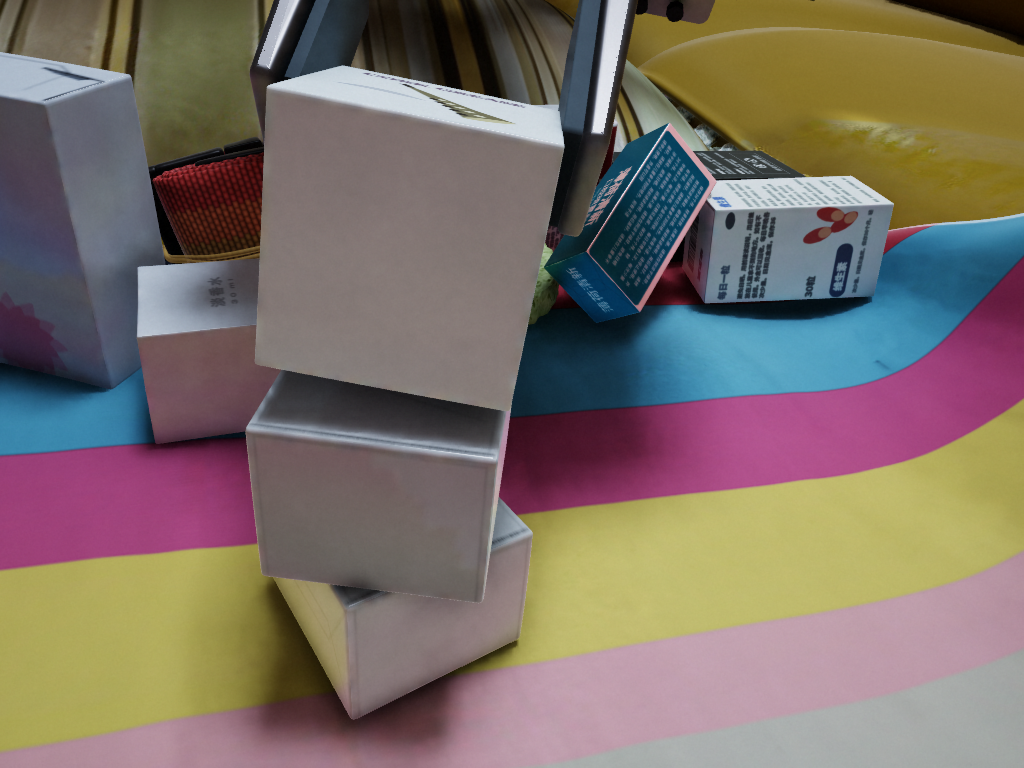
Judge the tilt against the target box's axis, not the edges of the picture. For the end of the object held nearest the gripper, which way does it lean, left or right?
right
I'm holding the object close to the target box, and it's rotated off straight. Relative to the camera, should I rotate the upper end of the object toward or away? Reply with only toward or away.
toward
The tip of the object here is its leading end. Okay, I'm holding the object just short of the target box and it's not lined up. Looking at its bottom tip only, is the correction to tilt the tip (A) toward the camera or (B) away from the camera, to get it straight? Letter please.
B
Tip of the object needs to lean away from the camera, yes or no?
Yes
